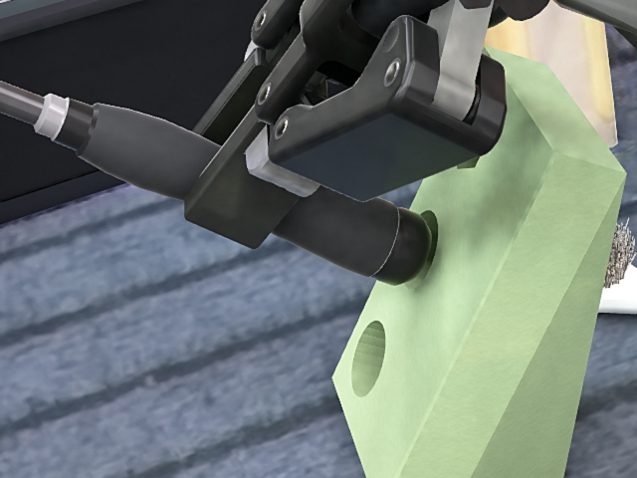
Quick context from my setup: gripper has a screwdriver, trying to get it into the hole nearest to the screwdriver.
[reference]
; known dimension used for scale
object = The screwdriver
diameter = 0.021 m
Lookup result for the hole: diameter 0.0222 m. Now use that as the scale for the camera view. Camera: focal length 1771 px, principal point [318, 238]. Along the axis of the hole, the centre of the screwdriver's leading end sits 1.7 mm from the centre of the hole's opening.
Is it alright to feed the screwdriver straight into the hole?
Not yet. Tilt the screwdriver's tail end 5 degrees toward the bottom of the picture, pivoting on its leading end. Move the screwdriver 1.5 mm toward the top of the picture and 6.2 mm further from the camera. Then guide it straight in.
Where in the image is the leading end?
[421, 255]
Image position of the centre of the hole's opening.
[419, 249]
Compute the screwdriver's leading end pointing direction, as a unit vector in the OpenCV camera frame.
[0.88, 0.33, 0.35]
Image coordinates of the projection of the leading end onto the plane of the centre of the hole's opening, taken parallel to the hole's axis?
[426, 257]
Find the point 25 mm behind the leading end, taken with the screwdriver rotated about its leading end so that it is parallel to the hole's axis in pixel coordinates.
[337, 233]
